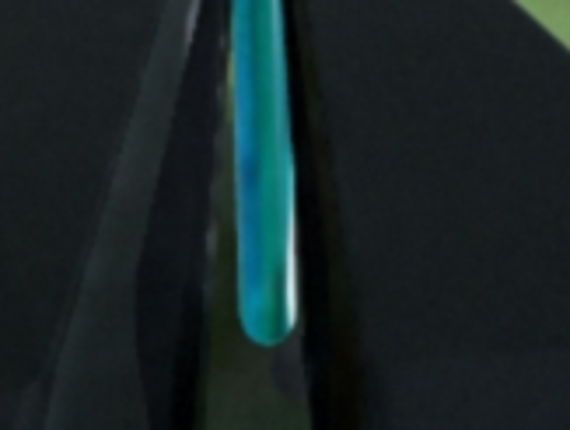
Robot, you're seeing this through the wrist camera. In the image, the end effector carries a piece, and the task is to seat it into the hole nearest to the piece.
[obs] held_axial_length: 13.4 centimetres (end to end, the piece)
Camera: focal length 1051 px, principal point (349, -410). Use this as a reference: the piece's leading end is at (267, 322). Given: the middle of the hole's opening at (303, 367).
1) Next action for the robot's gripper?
Swing the piece's rear end 6 deg left, pivoting on its leading end. Shift the piece 3.2 mm right and 4.5 mm towards the camera. Then push it straight in.
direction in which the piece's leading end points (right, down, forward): [0.01, 0.99, 0.12]
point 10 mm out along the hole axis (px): (291, 287)
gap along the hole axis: 2.6 mm
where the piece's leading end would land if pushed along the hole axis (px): (270, 342)
